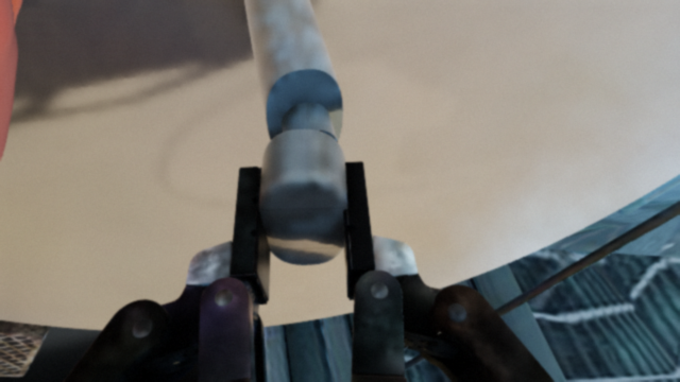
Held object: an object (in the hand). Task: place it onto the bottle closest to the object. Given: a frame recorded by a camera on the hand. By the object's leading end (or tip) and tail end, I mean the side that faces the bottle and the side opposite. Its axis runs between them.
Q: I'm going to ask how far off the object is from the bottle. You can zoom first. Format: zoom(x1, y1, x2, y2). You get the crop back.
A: zoom(230, 80, 410, 260)
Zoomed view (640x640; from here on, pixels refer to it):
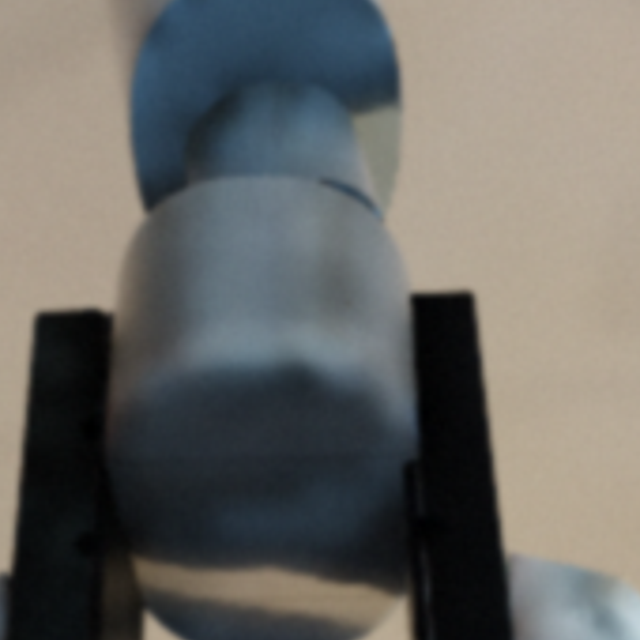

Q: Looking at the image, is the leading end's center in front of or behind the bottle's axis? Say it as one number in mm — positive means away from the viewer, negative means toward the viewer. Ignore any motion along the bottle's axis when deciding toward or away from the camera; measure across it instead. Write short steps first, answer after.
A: Leading end at [269, 355], bottle at [295, 248]
Gap along the axis ≈ 9.1 mm
Pushed straight on, it lands at [252, 285]
Its miss has a component of 26.2 px away from the viewer
Scale that way ≈ 6.83 px/mm
Offset = 26.2 / 6.83 = 3.8 mm
Answer: 3.8

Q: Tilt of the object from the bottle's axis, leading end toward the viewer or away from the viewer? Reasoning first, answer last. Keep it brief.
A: If it were straight, the object would be seen about 51° from end-on
It's seen about 48° from end-on
Its tail end leans 51 - 48 = 3° toward the viewer, so its leading end points away from the viewer
Answer: Away

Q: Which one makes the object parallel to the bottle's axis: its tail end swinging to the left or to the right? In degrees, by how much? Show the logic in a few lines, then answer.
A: Leading end at [269, 355]
20 mm back along its center line: [268, 527]
If it were straight, that would be at [310, 528]
The difference has a component of 40.3 px to the left
At about 11.51 px/mm, that's 40.3 / 11.51 = 3.5 mm
Its tail end leans asin(3.5 / 20) = 10° that way, so its leading end points to the right
Answer: 10° right

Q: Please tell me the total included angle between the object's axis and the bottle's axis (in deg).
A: 11
